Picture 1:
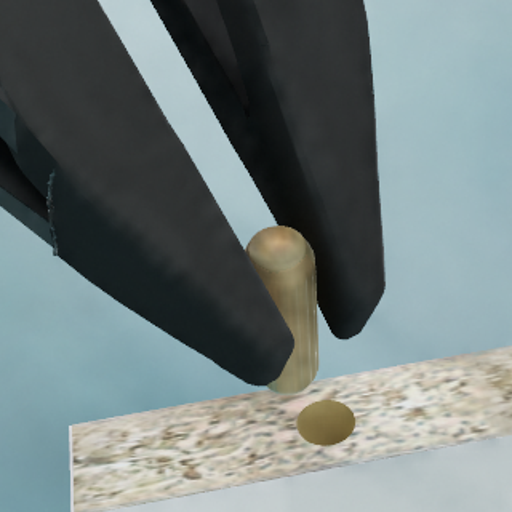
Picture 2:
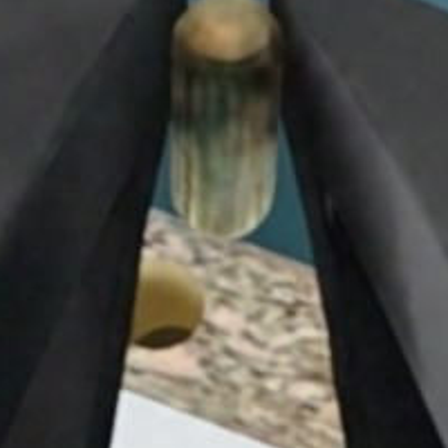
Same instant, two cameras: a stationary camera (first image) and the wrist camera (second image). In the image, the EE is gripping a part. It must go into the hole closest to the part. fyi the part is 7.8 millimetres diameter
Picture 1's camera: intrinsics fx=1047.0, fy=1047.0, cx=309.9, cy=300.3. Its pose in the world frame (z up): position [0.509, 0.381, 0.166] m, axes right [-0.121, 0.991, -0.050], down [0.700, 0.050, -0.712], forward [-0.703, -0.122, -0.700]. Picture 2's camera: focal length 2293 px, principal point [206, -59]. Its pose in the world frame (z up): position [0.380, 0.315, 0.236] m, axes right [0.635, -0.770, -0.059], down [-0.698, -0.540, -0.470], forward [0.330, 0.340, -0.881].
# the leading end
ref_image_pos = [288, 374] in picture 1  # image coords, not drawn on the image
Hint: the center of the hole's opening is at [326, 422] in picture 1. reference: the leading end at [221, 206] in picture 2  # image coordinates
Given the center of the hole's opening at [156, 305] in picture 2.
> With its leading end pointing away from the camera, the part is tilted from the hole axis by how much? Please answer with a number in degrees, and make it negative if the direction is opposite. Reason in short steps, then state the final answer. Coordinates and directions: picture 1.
If it were straight, the part would be seen about 42° from end-on
It's seen about 32° from end-on
Its top leans 42 - 32 = 10° nearer to the camera, so its leading end points further from the camera
So: +10
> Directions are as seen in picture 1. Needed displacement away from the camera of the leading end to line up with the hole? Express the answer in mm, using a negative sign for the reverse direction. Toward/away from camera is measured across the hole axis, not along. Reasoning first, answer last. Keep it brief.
Picture 1: leading end at [288, 374], hole at [326, 422]
Picture 2: leading end at [221, 206], hole at [156, 305]
Let g be the gap along the axis, d the offset away from picture 1's camera, and s the offset to the right in picture 1
s ≈ -4.4 mm
In picture 1 it looks 6.1 mm out along the axis: 0.63 g + 0.78 d + 0.02 s = 6.1
In picture 2 it looks 6.2 mm out along the axis: 0.34 g - 0.7 d + 0.63 s = 6.2
Solving: g = 16.0 mm, d = -5.0 mm
So: +5.0
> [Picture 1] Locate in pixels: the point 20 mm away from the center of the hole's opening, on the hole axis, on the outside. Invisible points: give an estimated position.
[319, 320]
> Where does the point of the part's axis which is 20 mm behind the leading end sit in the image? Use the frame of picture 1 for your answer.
[279, 275]
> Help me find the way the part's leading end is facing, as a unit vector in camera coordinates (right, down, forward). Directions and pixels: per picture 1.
[0.03, 0.59, 0.81]
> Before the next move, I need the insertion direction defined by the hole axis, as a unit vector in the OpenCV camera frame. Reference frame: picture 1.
[0.05, 0.71, 0.70]
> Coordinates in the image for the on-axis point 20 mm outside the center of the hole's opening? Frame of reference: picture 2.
[136, 217]
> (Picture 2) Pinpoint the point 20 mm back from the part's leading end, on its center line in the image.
[226, 61]
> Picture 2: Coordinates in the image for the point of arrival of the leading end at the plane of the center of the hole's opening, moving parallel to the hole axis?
[232, 277]
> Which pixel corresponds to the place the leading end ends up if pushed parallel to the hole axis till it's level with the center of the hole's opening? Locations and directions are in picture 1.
[295, 455]
